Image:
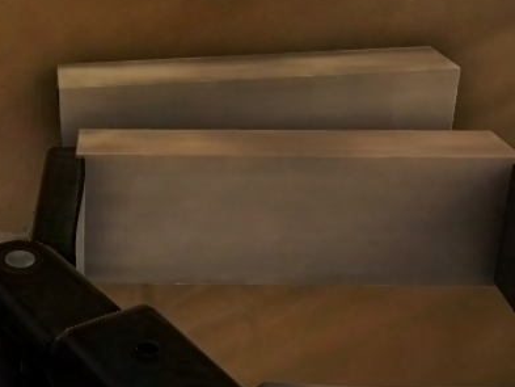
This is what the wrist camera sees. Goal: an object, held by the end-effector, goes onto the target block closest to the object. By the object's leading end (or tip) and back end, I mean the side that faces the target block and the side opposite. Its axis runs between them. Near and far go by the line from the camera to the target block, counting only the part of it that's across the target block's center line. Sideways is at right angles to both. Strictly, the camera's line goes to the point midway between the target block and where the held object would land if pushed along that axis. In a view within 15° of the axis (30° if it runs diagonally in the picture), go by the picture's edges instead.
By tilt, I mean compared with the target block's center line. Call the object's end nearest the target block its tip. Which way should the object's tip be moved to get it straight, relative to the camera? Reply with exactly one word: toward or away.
toward
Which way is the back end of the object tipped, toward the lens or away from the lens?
Toward the lens
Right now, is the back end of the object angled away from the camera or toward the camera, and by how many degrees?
Toward the camera, 6 degrees
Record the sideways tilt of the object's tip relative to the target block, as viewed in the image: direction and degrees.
Right, 2°
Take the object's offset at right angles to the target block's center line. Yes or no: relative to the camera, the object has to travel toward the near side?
Yes
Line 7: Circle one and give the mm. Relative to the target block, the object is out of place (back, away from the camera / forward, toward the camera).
Back, away from the camera, 8.5 mm
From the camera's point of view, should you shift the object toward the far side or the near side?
The near side
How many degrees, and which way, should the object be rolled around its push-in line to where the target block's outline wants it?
2° counterclockwise.
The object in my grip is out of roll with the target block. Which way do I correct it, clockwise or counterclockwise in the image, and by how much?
Counterclockwise, by 2°.
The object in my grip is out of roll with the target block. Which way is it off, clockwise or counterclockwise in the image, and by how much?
Clockwise, by 2°.
